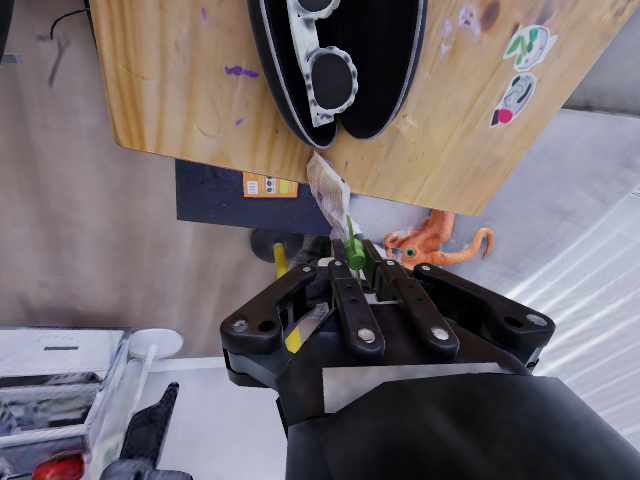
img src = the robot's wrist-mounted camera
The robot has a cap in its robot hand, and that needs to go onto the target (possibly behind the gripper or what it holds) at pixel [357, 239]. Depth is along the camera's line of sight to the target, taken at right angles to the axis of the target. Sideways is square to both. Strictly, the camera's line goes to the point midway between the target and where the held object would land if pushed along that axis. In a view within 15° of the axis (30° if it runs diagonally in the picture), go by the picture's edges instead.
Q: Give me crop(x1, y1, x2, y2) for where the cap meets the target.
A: crop(290, 190, 390, 290)
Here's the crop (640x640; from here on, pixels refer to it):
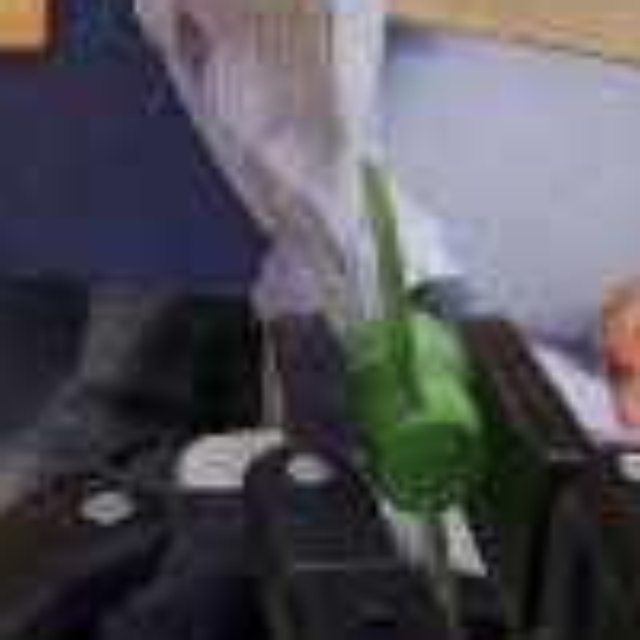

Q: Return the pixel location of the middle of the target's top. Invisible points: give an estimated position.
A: (429, 314)

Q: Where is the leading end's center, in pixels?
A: (386, 376)

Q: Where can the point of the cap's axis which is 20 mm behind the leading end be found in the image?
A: (433, 469)

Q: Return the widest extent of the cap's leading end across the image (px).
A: 153 px

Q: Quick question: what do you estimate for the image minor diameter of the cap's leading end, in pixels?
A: 127 px

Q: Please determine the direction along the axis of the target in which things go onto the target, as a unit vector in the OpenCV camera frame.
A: [-0.27, -0.58, 0.77]

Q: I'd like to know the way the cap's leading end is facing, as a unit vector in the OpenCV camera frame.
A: [-0.13, -0.46, 0.88]

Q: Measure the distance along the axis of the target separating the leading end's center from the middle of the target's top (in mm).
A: 7.8 mm

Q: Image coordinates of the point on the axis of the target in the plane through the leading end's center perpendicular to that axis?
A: (455, 351)

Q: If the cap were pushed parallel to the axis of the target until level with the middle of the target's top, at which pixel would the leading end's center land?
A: (363, 338)

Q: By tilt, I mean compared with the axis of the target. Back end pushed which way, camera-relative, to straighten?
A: Away from the camera.

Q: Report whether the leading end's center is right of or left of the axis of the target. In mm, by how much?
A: left, 8.4 mm

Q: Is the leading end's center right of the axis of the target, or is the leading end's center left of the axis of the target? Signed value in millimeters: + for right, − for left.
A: -8.4
